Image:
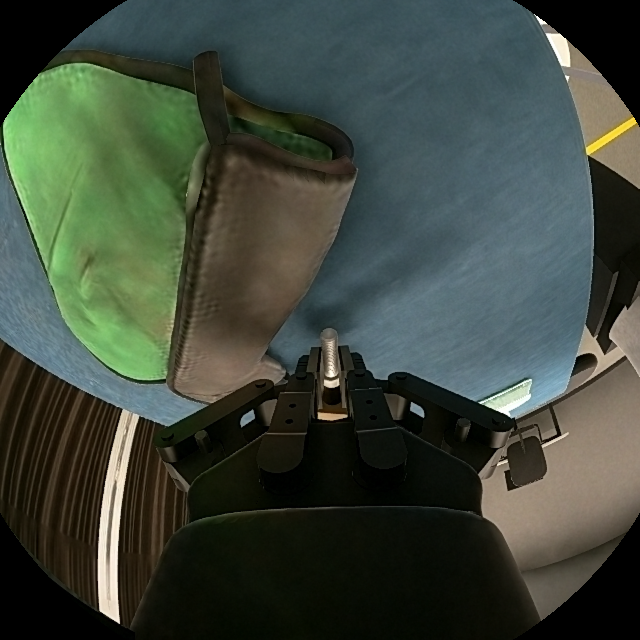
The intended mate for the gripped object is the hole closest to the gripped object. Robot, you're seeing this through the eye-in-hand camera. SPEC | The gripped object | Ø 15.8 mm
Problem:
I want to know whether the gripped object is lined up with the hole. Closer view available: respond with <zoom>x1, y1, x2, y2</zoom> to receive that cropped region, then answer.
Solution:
<zoom>260, 330, 380, 450</zoom>
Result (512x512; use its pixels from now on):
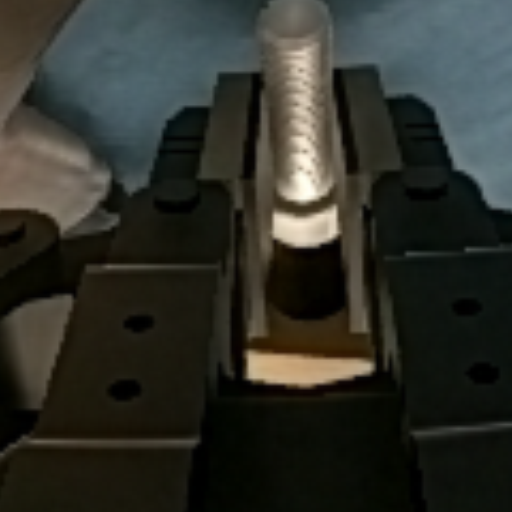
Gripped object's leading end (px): (304, 207)
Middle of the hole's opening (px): (311, 273)
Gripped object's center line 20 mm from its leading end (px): (301, 141)
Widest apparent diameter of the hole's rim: 103 px
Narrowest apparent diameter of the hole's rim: 92 px
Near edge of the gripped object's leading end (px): (321, 246)
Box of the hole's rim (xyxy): [260, 226, 362, 320]
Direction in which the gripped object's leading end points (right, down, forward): [0.06, 0.68, 0.73]
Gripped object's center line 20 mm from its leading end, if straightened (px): (282, 148)
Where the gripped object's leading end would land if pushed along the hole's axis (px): (307, 213)

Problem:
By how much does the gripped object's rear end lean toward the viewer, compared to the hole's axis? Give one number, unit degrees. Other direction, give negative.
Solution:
-0.2

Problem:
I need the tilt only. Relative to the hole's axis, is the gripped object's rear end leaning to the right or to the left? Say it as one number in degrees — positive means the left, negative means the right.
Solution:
-8.9

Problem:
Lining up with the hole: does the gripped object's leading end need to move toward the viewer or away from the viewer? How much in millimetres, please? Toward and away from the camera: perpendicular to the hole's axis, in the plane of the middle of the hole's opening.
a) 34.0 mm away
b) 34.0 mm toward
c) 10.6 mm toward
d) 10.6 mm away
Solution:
c

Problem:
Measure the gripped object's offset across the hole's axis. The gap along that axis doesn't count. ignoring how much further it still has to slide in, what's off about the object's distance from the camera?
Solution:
it's too far
